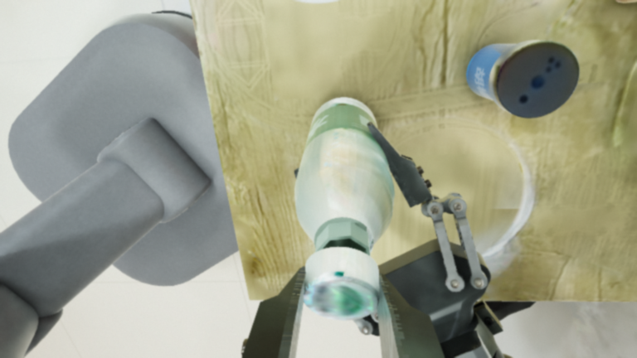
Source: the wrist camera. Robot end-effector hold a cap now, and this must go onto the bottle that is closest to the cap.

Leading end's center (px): (341, 269)
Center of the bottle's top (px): (343, 259)
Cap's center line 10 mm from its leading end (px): (340, 290)
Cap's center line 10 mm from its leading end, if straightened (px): (341, 286)
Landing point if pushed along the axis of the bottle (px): (342, 255)
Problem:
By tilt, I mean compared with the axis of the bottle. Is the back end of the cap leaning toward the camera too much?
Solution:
No
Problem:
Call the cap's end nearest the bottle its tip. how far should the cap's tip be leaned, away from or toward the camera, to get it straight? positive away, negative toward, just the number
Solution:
+15°
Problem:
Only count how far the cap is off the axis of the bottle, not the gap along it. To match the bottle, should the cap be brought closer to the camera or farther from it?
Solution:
Farther
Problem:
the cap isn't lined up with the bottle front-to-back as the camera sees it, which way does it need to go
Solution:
back, away from the camera
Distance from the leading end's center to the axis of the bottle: 2 mm
